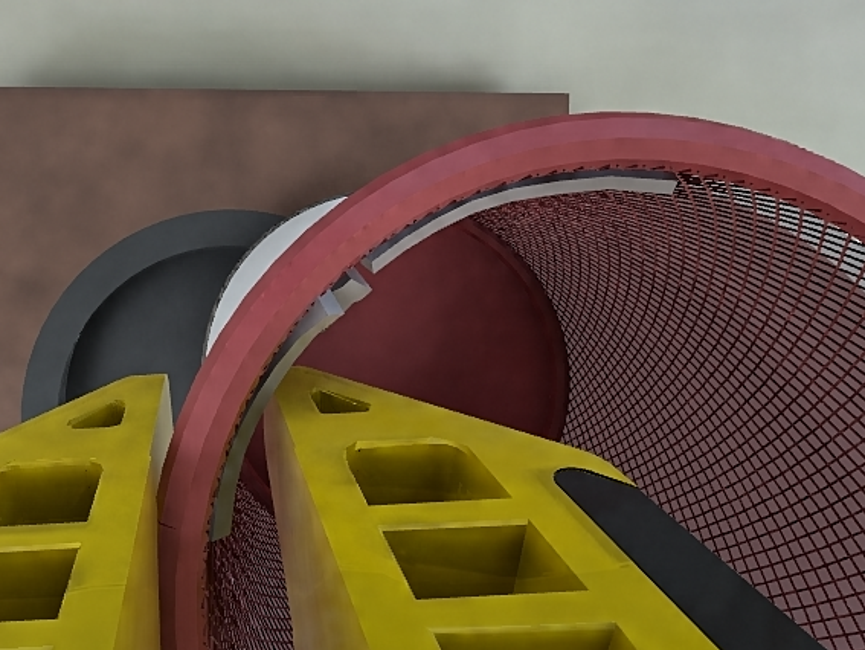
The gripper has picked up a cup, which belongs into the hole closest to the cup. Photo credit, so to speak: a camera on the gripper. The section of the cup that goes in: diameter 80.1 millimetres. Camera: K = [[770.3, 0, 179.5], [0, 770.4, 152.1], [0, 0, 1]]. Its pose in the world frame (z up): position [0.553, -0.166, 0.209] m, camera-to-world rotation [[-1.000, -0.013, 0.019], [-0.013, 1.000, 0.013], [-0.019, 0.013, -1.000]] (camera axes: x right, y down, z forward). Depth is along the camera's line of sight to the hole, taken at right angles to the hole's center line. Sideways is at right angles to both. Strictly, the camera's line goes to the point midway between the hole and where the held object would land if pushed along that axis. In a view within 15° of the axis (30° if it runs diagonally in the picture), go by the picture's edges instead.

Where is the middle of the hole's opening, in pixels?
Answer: x=231, y=420
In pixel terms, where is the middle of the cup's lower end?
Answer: x=384, y=372
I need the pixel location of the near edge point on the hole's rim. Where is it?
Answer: x=161, y=260
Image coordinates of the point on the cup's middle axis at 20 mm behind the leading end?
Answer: x=410, y=395
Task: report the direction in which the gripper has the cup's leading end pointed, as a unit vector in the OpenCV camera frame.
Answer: [0.02, 0.06, 1.00]
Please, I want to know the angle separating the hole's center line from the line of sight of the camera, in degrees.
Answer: 20°
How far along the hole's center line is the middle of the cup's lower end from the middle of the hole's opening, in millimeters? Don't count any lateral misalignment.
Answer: 8.4 mm
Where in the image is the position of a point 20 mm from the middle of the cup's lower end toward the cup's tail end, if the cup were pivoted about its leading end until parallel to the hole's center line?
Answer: x=410, y=403
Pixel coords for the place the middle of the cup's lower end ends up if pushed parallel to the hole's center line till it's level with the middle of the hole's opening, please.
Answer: x=375, y=361
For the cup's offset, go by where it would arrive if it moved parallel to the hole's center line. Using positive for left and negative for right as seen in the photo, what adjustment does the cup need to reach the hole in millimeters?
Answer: +35.8 mm
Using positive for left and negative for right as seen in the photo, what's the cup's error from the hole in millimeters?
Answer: -35.8 mm
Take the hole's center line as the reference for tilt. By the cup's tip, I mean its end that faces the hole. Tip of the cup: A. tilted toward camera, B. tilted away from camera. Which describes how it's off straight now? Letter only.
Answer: B
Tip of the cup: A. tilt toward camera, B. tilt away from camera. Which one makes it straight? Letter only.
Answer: A
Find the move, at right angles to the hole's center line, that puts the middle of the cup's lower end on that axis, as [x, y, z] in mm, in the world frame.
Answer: [32.9, 14.2, 0.0]
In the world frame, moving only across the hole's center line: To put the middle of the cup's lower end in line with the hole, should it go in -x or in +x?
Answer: +x
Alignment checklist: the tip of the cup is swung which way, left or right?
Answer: left
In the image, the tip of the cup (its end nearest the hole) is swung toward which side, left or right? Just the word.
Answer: left
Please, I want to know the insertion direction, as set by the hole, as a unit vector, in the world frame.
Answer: [0.00, 0.00, -1.00]
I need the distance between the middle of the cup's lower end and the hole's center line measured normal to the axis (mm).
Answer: 35.9 mm
